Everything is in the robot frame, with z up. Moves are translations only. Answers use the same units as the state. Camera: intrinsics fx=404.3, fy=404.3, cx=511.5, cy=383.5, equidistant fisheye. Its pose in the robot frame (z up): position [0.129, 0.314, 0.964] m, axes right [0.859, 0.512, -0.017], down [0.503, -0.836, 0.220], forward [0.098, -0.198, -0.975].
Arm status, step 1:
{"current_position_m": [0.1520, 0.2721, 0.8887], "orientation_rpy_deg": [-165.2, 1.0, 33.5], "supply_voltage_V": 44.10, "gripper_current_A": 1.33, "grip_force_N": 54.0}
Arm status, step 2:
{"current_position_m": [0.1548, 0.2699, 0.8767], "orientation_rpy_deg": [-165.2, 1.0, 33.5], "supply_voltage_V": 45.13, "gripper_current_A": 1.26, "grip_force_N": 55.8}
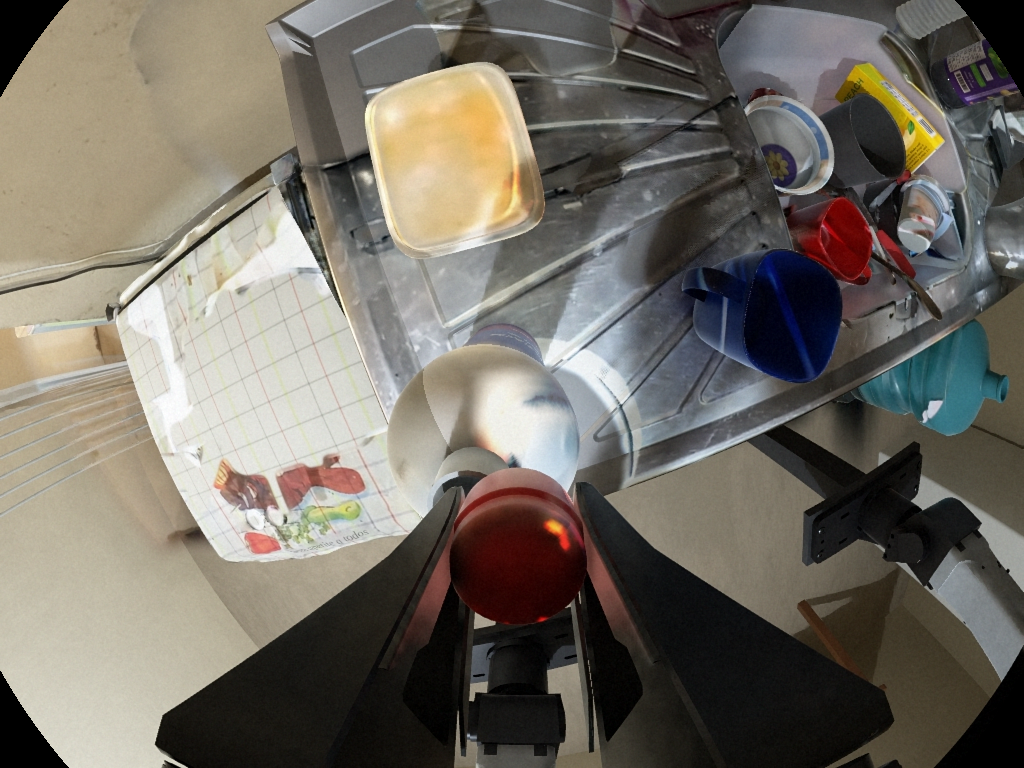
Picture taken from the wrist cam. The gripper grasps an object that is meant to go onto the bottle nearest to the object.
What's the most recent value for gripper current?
1.26 A

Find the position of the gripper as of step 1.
[0.1520, 0.2721, 0.8887]

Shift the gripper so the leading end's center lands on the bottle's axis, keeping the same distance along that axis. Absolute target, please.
[0.1437, 0.2633, 0.8767]
